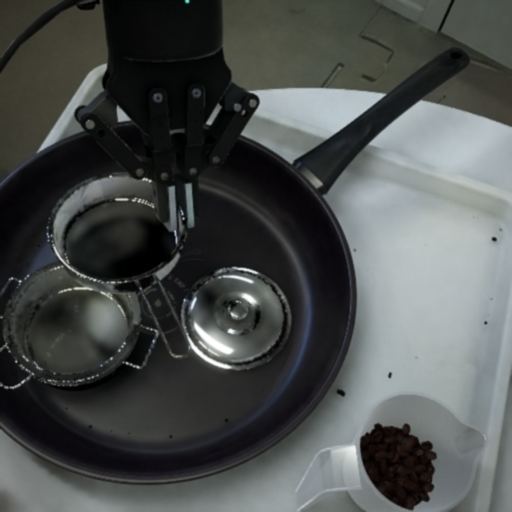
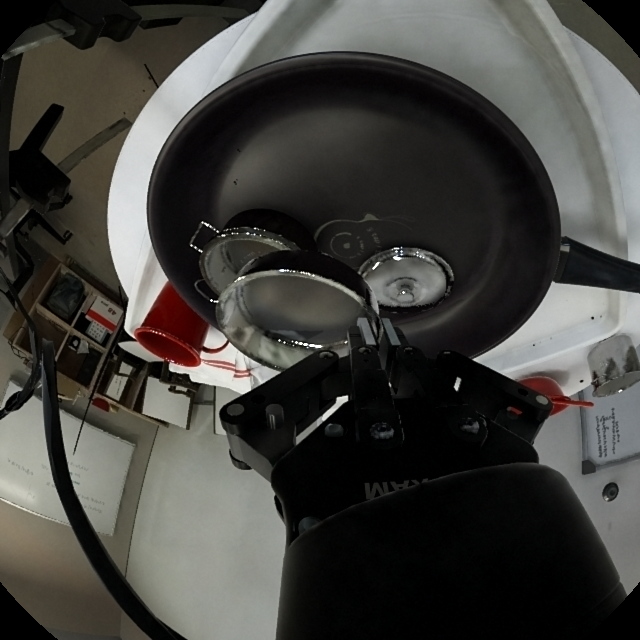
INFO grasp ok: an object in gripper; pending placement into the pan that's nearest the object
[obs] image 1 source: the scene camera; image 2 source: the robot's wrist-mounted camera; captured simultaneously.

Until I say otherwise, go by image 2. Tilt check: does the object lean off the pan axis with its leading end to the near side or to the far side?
far side
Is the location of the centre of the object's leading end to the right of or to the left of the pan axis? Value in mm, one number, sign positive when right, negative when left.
-23.7
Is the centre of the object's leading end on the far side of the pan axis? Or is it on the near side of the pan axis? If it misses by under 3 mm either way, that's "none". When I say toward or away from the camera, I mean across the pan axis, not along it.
near side
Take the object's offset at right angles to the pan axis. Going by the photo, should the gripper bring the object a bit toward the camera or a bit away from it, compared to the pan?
A bit away from the camera, 16.5 mm.
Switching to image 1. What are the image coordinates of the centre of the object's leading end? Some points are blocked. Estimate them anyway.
(121, 244)
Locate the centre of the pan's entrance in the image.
(158, 275)
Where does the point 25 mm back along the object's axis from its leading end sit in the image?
(118, 223)
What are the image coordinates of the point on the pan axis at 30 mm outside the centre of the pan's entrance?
(157, 257)
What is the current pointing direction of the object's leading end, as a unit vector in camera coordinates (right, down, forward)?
[-0.08, 0.56, 0.82]
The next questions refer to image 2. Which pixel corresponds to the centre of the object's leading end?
(304, 304)
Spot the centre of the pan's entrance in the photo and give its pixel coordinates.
(343, 291)
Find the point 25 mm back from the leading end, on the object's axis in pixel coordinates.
(296, 337)
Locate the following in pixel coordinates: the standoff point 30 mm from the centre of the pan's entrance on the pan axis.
(337, 325)
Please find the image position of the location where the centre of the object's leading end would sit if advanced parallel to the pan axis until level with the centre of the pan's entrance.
(312, 270)
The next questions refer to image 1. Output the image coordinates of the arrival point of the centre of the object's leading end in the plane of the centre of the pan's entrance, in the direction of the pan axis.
(124, 262)
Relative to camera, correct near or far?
Near
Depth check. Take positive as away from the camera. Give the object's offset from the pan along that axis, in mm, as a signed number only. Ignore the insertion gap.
+14.3
